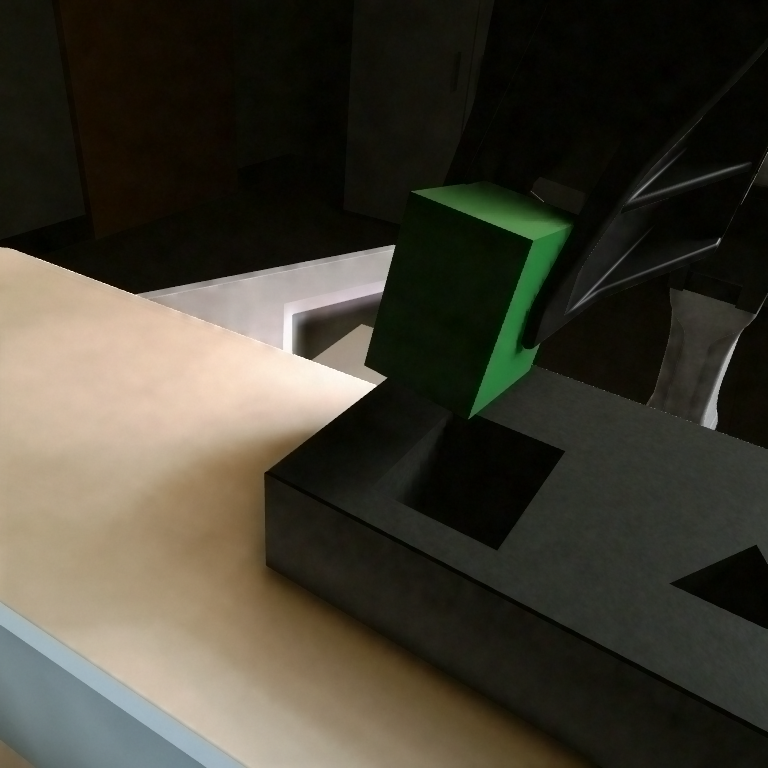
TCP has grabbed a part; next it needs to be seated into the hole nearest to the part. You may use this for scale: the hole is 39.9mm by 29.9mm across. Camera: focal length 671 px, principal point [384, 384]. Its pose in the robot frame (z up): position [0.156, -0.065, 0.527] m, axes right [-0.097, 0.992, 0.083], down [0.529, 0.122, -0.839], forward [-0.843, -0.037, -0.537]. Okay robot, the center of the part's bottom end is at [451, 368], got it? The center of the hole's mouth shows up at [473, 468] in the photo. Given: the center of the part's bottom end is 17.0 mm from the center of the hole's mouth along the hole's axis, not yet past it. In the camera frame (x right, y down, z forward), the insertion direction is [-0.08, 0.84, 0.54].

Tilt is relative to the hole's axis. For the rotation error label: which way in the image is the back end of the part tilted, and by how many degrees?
Right, 8.3°
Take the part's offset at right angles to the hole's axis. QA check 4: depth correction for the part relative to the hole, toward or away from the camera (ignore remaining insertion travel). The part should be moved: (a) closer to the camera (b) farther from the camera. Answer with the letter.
a
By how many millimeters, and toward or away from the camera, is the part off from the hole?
14.0 mm away from the camera.
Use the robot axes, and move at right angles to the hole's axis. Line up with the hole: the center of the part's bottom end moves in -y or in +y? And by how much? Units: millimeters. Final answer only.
+y, 7.5 mm
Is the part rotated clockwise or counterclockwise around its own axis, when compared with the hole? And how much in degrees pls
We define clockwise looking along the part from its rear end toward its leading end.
Clockwise, 0.6°
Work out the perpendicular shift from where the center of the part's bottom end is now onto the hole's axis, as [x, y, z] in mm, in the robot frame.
[14.8, 7.5, 0.0]
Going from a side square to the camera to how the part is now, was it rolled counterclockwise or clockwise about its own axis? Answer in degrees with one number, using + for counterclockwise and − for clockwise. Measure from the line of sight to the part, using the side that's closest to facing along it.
-19.2
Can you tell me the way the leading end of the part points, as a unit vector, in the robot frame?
[0.07, -0.15, -0.99]
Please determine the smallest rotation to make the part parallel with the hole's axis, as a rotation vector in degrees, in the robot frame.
[9, 4, 0]
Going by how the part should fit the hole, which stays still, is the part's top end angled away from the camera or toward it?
The top end is angled 5.1 degrees away from the camera.
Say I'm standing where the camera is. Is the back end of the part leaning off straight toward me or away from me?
Away
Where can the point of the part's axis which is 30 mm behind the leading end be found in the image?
[492, 246]
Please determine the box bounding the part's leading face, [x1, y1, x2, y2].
[363, 327, 529, 420]
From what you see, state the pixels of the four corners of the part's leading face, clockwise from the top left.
[363, 365], [439, 327], [529, 370], [467, 420]
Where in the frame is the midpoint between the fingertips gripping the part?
[476, 302]
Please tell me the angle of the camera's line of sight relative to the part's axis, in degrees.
64.7°
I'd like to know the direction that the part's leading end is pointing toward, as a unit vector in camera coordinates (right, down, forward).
[-0.24, 0.85, 0.47]
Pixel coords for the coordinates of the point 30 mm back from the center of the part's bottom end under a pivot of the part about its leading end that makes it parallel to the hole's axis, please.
[471, 246]
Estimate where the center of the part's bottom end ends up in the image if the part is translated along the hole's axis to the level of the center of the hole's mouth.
[442, 426]
